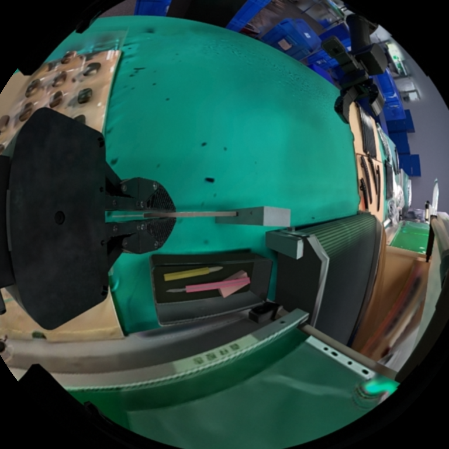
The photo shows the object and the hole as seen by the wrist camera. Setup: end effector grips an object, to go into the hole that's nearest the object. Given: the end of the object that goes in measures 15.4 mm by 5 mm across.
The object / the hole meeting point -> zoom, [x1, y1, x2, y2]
[200, 180, 300, 280]
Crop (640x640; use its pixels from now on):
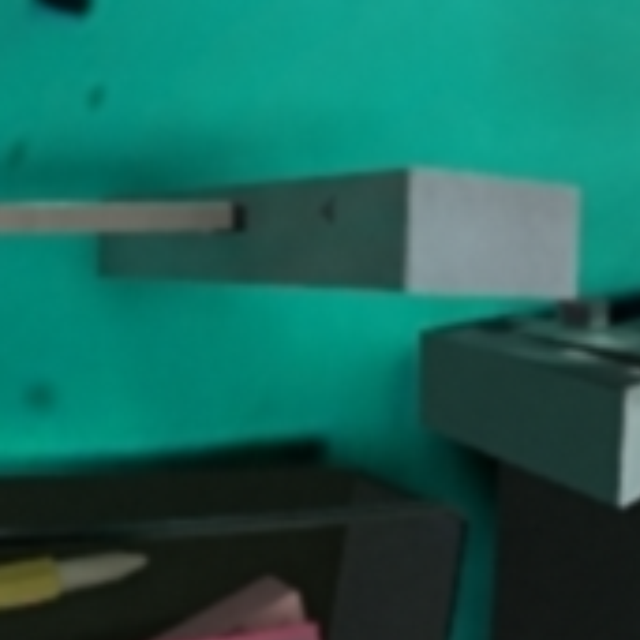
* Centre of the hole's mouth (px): (224, 216)
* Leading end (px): (216, 215)
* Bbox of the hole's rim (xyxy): [202, 198, 246, 233]
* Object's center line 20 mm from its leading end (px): (124, 216)
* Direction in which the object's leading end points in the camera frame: [0.90, -0.03, 0.44]
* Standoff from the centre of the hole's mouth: 3.3 mm
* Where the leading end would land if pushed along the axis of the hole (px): (230, 216)
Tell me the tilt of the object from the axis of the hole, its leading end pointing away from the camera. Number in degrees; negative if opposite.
-1
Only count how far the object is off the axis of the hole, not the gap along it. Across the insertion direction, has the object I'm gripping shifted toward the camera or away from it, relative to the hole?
It has shifted toward the camera.
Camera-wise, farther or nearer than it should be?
Nearer
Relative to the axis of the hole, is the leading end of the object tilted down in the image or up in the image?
Up
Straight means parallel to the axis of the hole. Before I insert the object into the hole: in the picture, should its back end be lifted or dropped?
Lifted
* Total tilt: 4°
